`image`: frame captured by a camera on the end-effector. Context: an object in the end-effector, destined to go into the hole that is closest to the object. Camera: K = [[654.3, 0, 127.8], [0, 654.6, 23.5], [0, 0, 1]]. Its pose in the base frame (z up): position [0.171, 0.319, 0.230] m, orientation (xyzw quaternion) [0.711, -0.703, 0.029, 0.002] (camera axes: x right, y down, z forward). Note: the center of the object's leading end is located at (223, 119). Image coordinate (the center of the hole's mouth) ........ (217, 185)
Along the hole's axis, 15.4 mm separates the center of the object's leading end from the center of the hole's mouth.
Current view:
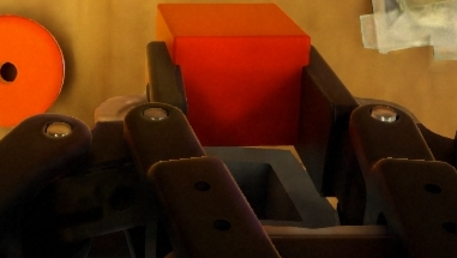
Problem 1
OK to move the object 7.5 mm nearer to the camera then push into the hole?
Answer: Not yet. Swing the object's back end 3 deg to the right and 6 deg further from the camera, pivoting on its leading end. Then make that move, and slide it straight in.
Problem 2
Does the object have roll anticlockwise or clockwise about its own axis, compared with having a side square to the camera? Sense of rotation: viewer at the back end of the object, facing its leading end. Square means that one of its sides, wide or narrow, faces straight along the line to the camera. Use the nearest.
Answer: Anticlockwise
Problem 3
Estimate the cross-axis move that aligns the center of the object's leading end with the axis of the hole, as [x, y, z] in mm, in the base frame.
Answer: [-1.5, 1.2, 7.2]
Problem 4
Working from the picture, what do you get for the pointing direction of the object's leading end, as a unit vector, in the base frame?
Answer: [-0.95, -0.01, -0.31]
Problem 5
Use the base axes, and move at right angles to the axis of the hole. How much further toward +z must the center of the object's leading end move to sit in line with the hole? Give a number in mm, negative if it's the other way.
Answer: 7.2
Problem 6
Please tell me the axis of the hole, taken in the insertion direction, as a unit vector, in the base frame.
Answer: [-0.98, 0.06, -0.21]
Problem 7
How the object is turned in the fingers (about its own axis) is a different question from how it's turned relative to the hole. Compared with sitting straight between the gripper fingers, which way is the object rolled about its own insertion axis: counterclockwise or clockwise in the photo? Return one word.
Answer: counterclockwise
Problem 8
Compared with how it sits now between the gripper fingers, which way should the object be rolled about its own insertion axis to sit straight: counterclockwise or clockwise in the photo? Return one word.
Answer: clockwise
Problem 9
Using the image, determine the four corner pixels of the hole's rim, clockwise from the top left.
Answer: (144, 155), (269, 163), (306, 222), (153, 213)
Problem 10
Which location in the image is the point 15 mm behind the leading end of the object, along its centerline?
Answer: (226, 66)
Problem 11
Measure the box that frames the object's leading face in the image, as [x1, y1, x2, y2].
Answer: [154, 95, 305, 149]
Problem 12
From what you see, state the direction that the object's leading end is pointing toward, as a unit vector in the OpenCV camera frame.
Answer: [-0.01, 0.96, 0.27]
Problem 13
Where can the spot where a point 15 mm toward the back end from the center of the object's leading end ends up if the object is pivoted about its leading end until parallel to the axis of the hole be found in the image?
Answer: (229, 65)
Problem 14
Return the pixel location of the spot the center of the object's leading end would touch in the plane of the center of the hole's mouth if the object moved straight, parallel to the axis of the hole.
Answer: (217, 174)
